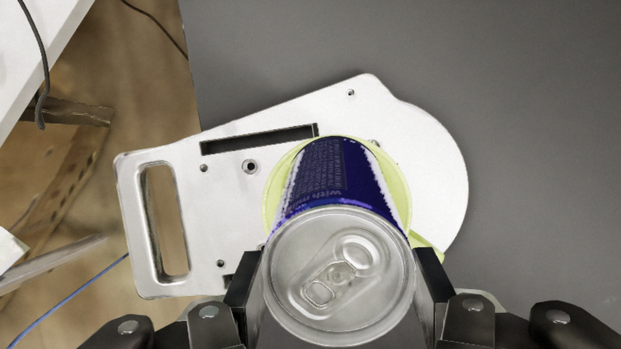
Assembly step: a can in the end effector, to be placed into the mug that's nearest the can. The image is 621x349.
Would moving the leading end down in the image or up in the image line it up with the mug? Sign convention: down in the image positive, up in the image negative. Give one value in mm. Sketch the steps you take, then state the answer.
Leading end at (335, 182), mug at (336, 210)
Gap along the axis ≈ 9.6 mm
Pushed straight in, it lands at (334, 180)
Its miss has a component of 29.8 px up in the image
Scale that way ≈ 1.76 px/mm
Offset = 29.8 / 1.76 = 16.9 mm
Answer: 16.9
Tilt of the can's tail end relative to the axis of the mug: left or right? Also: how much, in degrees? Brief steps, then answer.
Leading end at (335, 182)
50 mm back along its center line: (335, 217)
If it were straight, that would be at (337, 191)
The difference has a component of 1.9 px left
At about 2.3 px/mm, that's 1.9 / 2.3 = 0.8 mm
Its tail end leans asin(0.8 / 50) = 1° that way, so its leading end points right
Answer: left, 1 degree
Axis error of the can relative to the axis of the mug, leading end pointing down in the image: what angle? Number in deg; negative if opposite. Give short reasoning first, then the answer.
Leading end at (335, 182)
50 mm back along its center line: (335, 217)
If it were straight, that would be at (337, 191)
The difference has a component of 26.0 px down in the image
At about 2.28 px/mm, that's 26.0 / 2.28 = 11.4 mm
Its tail end leans asin(11.4 / 50) = 13° that way, so its leading end points up in the image
Answer: -13
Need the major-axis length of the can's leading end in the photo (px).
96 px
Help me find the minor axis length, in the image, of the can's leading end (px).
91 px
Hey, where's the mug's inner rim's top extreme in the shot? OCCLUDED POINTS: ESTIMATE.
(336, 139)
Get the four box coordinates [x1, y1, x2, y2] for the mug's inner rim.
[266, 139, 407, 279]
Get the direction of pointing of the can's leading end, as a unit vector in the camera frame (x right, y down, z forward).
[0.04, -0.29, 0.96]
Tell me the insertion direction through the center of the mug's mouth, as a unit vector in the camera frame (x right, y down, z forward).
[0.03, -0.07, 1.00]
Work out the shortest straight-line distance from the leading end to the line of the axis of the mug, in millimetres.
16.9 mm
